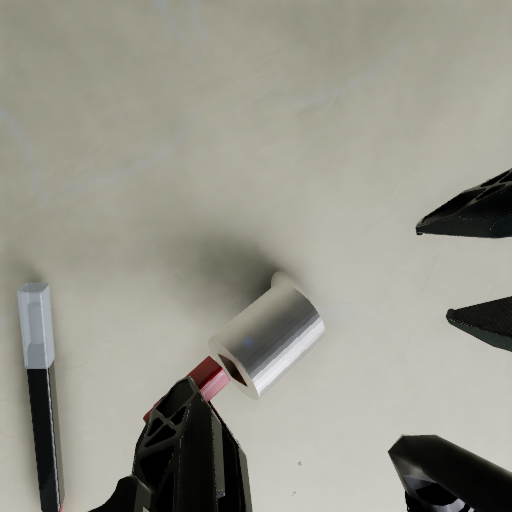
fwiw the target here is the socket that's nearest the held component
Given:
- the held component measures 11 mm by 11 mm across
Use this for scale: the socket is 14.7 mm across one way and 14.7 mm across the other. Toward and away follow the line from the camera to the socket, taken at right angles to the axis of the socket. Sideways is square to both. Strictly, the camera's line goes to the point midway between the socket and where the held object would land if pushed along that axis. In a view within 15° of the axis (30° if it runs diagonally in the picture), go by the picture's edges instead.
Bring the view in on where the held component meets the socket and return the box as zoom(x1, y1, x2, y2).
zoom(170, 320, 270, 420)
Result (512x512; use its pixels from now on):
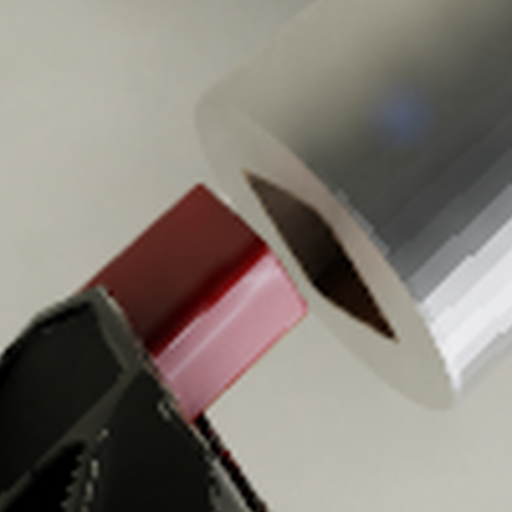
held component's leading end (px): (254, 245)
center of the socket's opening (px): (319, 255)
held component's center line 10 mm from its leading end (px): (160, 331)
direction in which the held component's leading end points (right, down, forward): [0.72, -0.60, 0.35]
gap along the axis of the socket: 4.8 mm
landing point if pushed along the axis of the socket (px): (298, 207)
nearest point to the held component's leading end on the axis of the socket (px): (276, 292)

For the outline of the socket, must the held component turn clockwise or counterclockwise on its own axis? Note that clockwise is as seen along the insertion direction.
counterclockwise

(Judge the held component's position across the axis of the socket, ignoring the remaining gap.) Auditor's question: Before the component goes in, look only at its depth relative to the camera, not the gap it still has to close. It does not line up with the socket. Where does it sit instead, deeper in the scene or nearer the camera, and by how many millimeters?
Nearer the camera, 5.0 mm

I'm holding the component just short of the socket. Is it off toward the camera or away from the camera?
It's off toward the camera.

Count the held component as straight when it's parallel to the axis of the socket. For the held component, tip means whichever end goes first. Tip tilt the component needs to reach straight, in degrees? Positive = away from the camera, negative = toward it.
+5°

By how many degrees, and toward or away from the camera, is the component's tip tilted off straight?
5 degrees, toward the camera.
